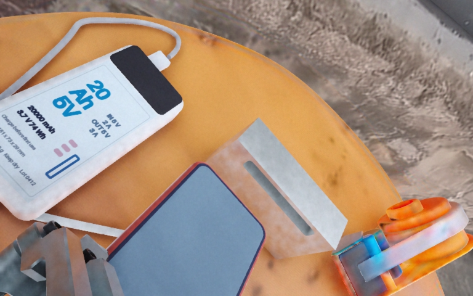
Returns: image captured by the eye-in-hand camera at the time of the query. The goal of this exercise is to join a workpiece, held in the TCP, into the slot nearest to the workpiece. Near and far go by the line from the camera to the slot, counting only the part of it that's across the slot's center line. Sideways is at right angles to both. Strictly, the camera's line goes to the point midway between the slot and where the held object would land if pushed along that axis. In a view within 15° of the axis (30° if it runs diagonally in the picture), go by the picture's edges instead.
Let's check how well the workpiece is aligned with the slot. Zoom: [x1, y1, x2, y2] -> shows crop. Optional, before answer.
[150, 46, 400, 296]
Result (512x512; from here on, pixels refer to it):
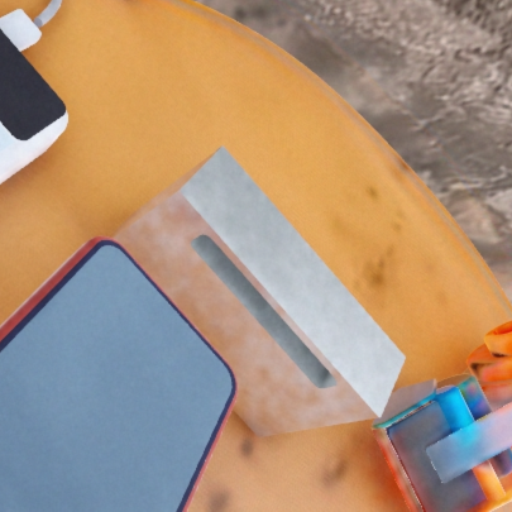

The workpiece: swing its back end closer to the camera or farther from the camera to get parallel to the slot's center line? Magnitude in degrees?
farther, 14 deg

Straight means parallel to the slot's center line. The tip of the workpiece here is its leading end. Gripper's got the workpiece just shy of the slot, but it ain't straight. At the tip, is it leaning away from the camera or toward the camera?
Away

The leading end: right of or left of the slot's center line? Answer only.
left

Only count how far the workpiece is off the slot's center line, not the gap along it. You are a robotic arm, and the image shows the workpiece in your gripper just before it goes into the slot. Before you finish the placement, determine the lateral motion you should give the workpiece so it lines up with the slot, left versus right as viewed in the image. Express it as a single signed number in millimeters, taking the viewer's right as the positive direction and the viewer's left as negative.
+29.4 mm

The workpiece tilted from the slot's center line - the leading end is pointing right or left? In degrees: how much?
left, 4 deg

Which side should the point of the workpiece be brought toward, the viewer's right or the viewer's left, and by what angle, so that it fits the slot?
The viewer's right, 4°
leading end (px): [169, 308]
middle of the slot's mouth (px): [264, 313]
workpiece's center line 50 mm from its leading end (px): [105, 402]
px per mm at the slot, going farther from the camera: 1.6
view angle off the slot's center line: 52 deg
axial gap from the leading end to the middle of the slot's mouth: 23.8 mm
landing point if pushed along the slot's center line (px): [201, 268]
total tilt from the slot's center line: 14 deg
